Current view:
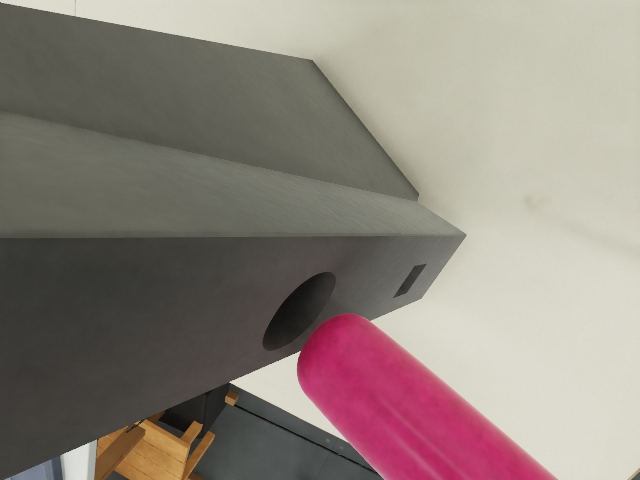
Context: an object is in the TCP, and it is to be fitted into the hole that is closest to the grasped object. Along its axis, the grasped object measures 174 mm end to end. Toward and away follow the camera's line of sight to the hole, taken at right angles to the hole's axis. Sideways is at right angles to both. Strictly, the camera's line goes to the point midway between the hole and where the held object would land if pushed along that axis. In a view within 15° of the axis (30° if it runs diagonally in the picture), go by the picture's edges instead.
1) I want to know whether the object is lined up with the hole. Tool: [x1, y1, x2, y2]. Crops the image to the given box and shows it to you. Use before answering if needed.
[230, 190, 520, 480]
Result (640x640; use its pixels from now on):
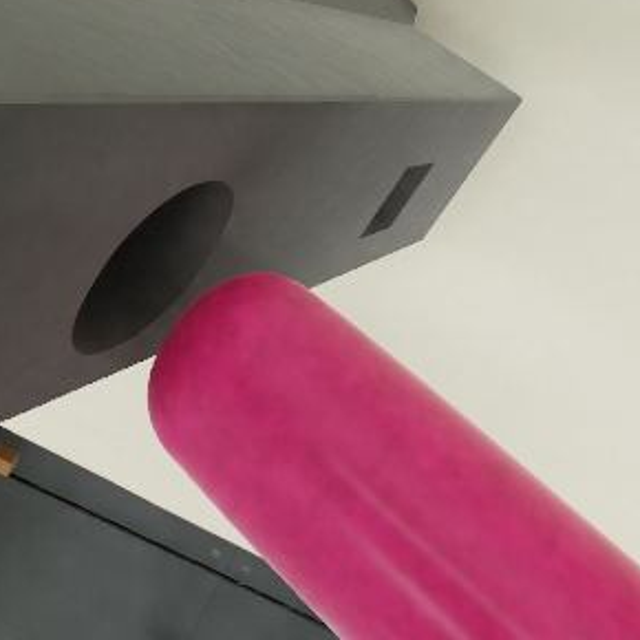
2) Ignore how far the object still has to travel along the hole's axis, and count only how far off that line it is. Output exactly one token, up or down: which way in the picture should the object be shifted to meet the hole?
up
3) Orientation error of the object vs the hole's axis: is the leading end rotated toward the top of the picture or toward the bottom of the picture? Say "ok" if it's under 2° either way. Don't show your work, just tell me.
ok
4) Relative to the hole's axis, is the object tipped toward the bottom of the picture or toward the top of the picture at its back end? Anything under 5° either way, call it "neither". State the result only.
neither
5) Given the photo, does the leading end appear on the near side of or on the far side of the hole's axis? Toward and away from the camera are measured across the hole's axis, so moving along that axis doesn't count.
far side
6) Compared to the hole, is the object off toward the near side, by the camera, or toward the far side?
Toward the far side, 5 mm.
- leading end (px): [185, 319]
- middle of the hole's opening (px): [156, 268]
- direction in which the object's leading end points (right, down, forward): [-0.71, -0.56, 0.42]
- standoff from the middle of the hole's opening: 4 mm
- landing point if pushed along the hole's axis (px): [158, 293]
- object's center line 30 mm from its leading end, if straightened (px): [417, 544]
